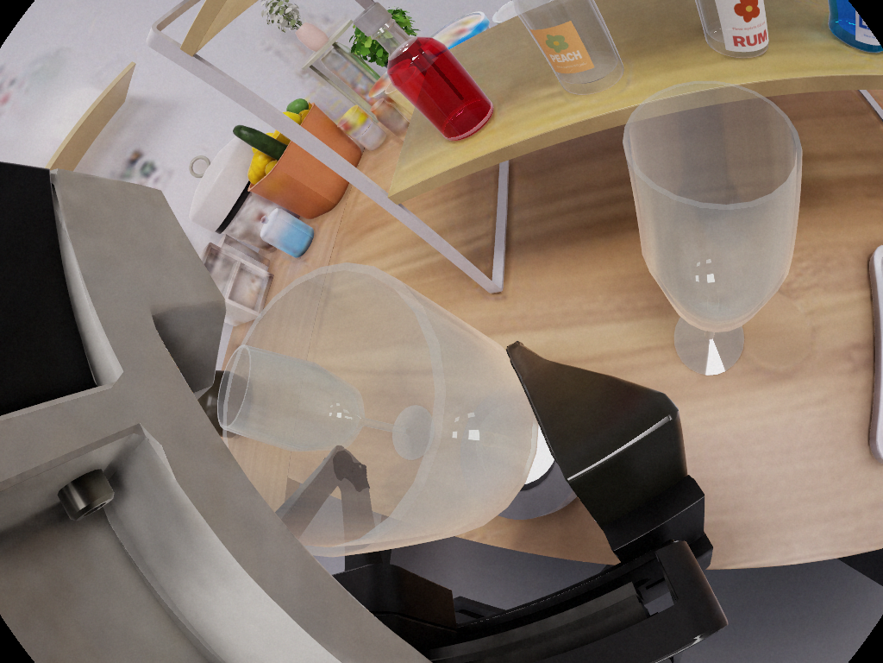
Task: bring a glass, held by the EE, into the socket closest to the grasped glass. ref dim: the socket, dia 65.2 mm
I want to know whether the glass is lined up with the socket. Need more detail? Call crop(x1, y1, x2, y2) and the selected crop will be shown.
crop(160, 183, 640, 663)
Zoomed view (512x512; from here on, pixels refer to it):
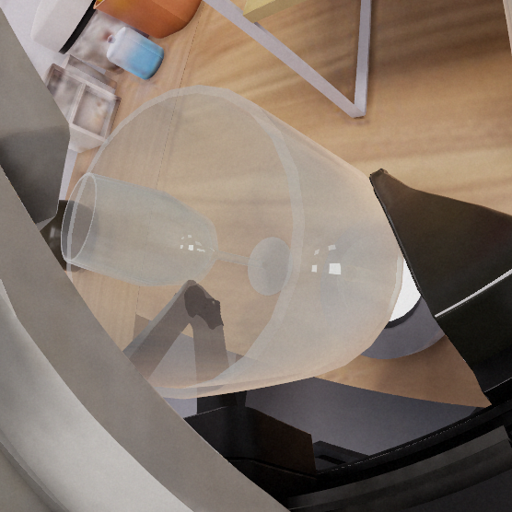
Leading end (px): [379, 277]
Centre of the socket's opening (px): [382, 284]
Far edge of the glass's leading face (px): [337, 270]
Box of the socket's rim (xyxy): [343, 241, 424, 329]
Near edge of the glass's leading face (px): [424, 284]
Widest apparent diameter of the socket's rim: 88 px
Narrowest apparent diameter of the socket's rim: 80 px
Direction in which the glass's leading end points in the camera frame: [0.40, 0.32, 0.86]
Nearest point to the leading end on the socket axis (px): [364, 282]
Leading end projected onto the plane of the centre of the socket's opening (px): [395, 280]
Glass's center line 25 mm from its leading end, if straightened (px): [361, 274]
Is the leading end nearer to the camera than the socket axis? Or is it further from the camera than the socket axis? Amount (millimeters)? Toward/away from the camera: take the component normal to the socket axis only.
10 mm nearer
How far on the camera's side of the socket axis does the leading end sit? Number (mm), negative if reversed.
10
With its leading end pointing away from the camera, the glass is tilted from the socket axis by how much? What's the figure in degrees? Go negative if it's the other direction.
13.6
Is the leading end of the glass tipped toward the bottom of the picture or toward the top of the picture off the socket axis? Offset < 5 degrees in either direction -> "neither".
neither
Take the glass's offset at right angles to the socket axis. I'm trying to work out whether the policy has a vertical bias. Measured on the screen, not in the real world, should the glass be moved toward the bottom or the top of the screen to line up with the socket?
Bottom
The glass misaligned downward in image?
No
